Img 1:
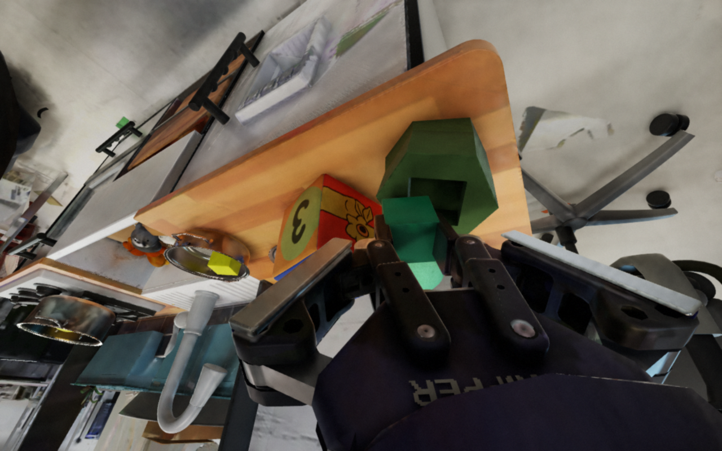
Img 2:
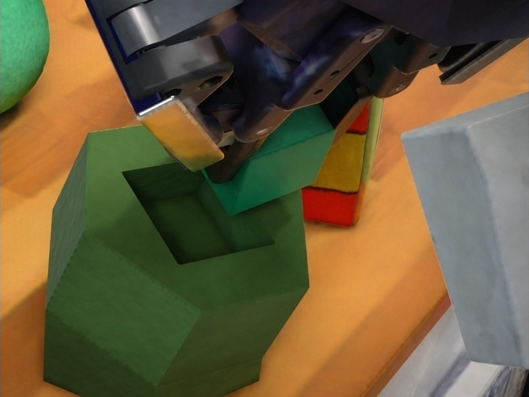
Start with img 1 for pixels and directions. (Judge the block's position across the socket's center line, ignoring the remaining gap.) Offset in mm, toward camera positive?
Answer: -7.8 mm

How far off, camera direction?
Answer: 7.8 mm too far from the camera.

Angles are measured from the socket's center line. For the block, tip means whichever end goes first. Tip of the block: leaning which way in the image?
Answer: Left

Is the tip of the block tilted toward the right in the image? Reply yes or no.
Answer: no

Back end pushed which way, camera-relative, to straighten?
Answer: Away from the camera.

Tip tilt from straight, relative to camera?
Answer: 5° away from the camera.

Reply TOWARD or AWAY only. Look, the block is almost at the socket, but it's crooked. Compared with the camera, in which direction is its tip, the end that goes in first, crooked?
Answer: AWAY

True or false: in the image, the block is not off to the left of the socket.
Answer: False

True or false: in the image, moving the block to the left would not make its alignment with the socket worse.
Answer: False

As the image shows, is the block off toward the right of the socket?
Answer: No
